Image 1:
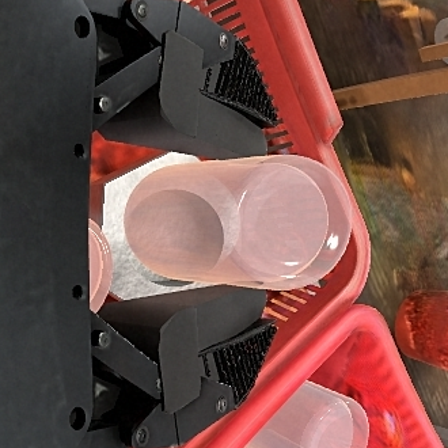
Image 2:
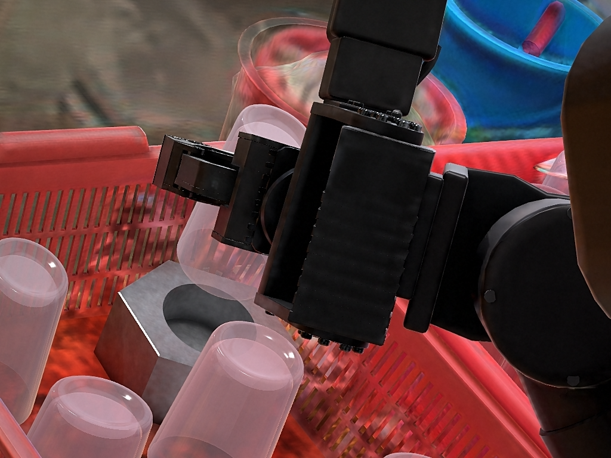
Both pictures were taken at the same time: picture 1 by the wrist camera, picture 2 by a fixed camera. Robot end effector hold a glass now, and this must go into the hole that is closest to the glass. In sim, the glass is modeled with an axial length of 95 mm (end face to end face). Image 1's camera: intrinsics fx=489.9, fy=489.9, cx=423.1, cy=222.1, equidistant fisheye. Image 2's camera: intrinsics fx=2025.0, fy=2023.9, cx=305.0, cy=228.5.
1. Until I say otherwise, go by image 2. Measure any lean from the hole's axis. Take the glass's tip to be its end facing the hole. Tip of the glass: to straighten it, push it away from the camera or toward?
Toward
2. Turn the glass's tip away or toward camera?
toward
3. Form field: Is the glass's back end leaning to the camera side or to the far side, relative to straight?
The back end leans 2° to the camera side.
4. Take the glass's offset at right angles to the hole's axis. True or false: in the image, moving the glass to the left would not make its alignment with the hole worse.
False
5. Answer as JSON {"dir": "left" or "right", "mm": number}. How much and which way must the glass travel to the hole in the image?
{"dir": "right", "mm": 6.0}
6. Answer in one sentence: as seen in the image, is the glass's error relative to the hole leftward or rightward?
Its error is leftward.
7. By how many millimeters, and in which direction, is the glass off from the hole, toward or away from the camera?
21.4 mm toward the camera
